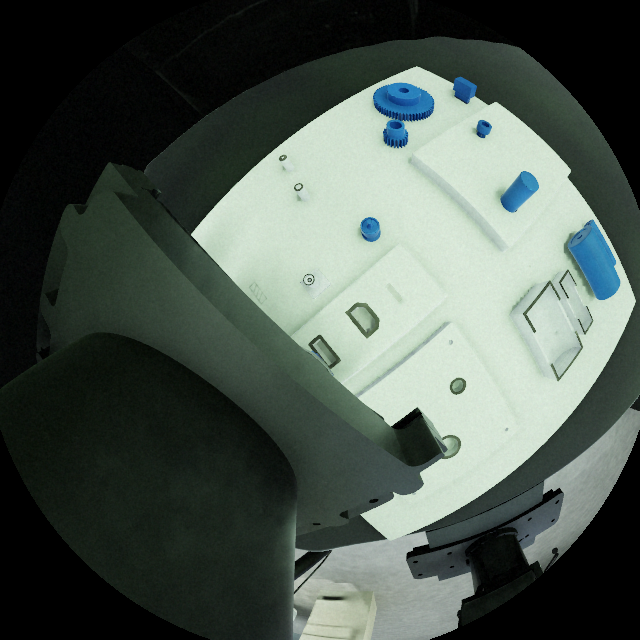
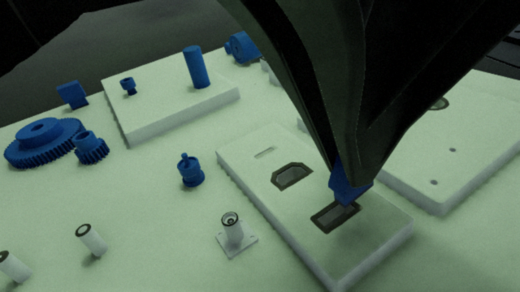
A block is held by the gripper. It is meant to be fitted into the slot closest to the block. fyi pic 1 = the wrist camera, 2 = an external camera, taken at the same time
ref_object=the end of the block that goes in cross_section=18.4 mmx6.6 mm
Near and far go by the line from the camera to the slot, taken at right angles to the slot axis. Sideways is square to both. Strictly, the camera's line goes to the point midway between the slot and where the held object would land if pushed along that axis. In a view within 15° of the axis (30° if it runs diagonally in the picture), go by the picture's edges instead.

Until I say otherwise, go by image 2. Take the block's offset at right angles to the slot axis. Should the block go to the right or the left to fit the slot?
It should go to the left.
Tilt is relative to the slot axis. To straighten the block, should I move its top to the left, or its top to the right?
Top to the right
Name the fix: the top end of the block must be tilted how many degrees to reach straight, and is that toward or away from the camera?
5 degrees away from the camera
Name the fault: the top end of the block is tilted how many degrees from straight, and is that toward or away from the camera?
5 degrees toward the camera
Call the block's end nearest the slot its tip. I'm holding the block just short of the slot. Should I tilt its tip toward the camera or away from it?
Toward the camera.
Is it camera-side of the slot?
No.
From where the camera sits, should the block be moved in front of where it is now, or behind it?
in front
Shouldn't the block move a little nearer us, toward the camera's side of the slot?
Yes
